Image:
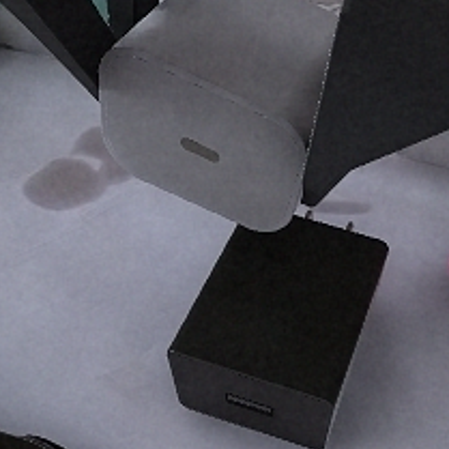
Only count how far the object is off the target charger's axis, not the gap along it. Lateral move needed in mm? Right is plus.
13.3 mm
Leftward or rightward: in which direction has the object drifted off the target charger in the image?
Leftward
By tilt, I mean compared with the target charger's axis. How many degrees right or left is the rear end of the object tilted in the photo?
11° right.
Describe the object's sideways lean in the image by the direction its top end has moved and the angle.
Right, 11°
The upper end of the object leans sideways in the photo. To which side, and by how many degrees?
Right, 11°
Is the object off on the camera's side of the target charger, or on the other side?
the other side
